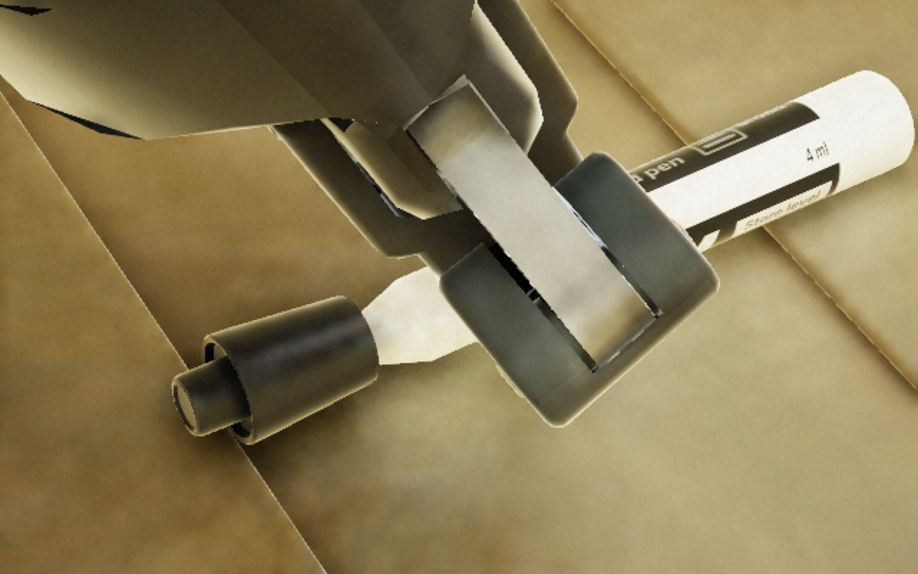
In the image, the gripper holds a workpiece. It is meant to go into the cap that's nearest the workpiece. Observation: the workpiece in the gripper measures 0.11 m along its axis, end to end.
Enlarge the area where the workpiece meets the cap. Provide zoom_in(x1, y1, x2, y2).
zoom_in(270, 230, 450, 410)
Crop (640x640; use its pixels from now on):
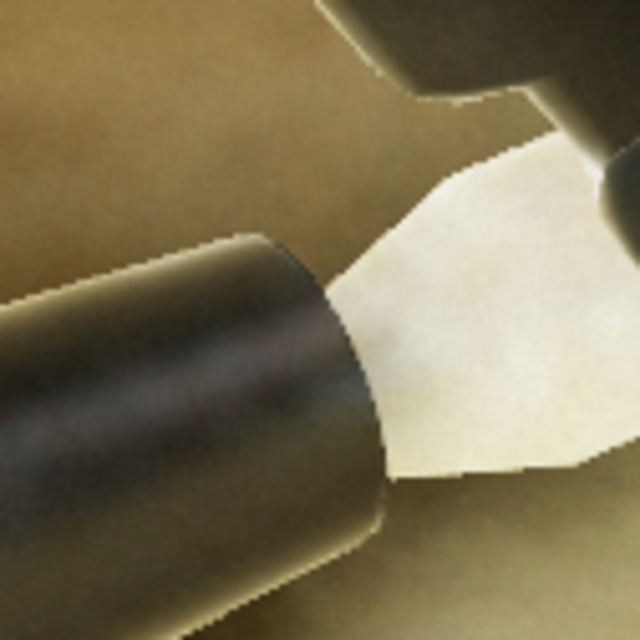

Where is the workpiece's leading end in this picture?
(329, 399)

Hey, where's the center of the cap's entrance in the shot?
(301, 388)

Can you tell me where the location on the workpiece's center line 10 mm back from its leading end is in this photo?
(515, 319)

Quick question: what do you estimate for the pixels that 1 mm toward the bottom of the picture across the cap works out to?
22.1

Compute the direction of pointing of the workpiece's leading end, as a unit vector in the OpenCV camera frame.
[-0.84, 0.36, -0.41]

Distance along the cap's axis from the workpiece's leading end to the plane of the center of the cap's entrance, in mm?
2 mm

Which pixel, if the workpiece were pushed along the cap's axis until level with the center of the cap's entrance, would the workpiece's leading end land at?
(297, 412)

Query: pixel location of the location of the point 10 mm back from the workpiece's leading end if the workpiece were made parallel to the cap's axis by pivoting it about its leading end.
(518, 323)

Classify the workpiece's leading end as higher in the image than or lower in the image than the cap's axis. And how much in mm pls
Lower, 1 mm

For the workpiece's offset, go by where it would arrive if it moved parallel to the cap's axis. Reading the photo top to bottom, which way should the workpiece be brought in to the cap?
Toward the top

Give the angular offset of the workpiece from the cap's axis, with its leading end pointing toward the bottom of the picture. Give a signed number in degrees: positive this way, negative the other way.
+1

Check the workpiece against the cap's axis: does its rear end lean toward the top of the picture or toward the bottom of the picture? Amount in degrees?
Up, 1°

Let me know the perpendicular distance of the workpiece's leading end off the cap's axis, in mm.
2 mm

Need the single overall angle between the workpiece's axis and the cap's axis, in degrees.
1°
